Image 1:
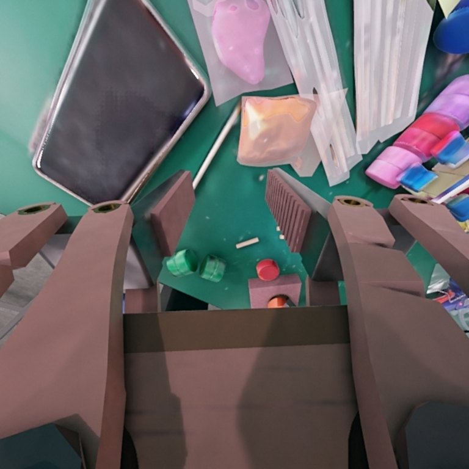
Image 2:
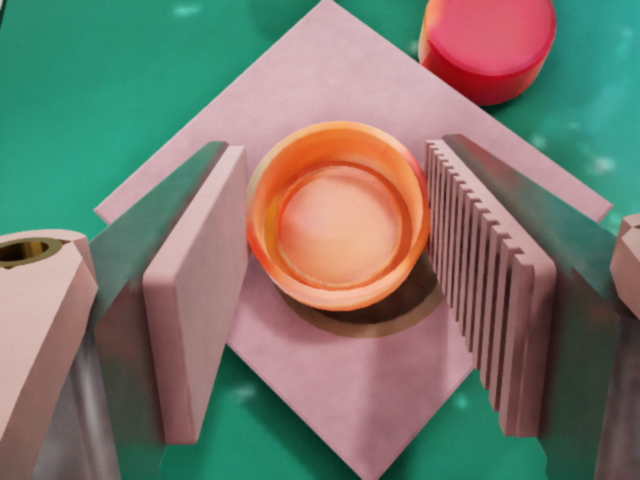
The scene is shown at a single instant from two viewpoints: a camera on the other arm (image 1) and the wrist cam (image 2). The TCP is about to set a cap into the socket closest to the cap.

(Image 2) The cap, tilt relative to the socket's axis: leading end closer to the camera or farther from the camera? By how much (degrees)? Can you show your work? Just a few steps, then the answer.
If it were straight, the cap would be seen about 19° from end-on
It's seen about 18° from end-on
Its rear end leans 19 - 18 = 1° closer to the camera, so its leading end points farther from the camera
Final answer: 1° farther
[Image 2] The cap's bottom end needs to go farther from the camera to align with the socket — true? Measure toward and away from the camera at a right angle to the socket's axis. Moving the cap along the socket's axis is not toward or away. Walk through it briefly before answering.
Image 2: leading end at [338, 231], socket at [362, 239]
Image 1: leading end at [277, 303], socket at [279, 300]
Let g be the gap along the axis, d the offset away from image 2's camera, and s the offset to the right in image 2
s ≈ -4.7 mm
In image 2 it looks 1.8 mm out along the axis: 0.32 g + 0.95 d + 0.06 s = 1.8
In image 1 it looks 3.4 mm out along the axis: 0.85 g - 0.43 d - 0.3 s = 3.4
Solving: g = 2.9 mm, d = 1.2 mm
Final answer: No
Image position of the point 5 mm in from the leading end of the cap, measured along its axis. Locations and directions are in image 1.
[278, 306]
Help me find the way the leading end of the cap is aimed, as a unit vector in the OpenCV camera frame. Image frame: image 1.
[-0.10, -0.54, 0.84]
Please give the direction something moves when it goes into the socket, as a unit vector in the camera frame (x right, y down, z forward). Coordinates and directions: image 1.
[-0.04, -0.57, 0.82]
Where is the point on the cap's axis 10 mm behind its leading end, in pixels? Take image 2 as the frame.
[339, 213]
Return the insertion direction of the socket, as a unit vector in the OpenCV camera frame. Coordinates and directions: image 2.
[0.07, 0.32, 0.95]
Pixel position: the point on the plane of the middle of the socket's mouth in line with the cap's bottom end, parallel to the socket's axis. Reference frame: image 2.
[338, 235]
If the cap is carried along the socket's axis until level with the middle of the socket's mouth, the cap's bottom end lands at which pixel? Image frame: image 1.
[276, 301]
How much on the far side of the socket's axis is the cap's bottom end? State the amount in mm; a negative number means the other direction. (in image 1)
1.8
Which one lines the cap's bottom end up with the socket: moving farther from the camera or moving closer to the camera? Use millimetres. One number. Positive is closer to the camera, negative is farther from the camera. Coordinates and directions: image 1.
1.8
